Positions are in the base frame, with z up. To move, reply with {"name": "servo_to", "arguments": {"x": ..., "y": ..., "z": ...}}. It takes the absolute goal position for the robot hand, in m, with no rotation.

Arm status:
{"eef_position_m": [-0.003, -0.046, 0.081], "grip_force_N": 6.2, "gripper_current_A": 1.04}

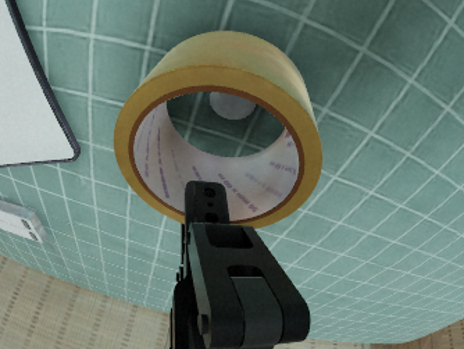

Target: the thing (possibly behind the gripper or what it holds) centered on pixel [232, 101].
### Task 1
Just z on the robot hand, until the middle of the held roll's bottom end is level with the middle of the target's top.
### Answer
{"name": "servo_to", "arguments": {"x": -0.003, "y": -0.046, "z": 0.073}}
